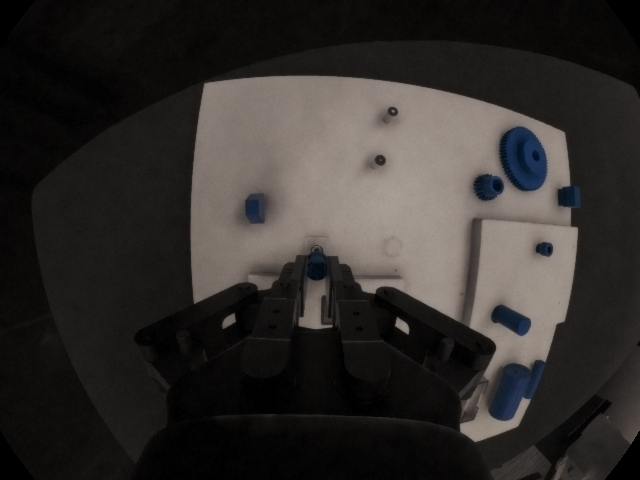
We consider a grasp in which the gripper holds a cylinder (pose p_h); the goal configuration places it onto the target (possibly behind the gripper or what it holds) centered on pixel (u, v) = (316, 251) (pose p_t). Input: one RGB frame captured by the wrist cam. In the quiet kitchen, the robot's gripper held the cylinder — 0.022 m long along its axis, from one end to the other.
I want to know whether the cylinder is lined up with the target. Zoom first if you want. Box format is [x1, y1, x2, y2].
[280, 220, 380, 320]
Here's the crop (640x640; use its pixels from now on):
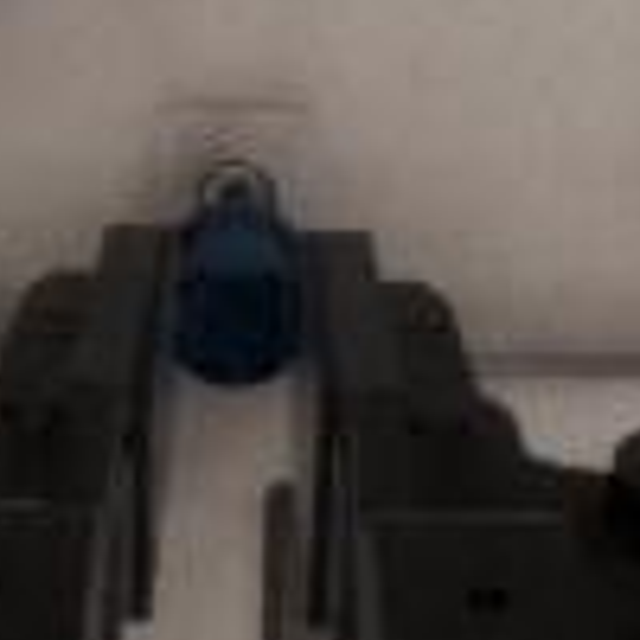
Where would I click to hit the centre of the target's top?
x=236, y=200
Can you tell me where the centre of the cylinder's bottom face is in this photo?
x=235, y=263
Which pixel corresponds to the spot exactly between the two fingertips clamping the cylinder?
x=235, y=350
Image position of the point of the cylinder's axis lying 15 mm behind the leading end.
x=234, y=326
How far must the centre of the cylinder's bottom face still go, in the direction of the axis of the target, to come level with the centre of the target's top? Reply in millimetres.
Can't tell exactly from nearly end-on: about 0 to 18 mm. A look from the side would settle it.
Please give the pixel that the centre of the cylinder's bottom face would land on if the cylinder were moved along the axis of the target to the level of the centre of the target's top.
x=235, y=254
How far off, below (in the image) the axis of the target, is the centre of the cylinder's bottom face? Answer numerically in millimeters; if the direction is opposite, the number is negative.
+5.7
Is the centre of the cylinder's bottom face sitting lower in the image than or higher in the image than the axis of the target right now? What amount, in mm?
lower, 5.7 mm
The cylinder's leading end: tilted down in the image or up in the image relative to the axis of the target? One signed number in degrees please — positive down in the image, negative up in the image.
-14
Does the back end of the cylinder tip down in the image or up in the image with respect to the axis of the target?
down
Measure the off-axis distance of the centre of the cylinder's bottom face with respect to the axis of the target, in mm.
5.7 mm
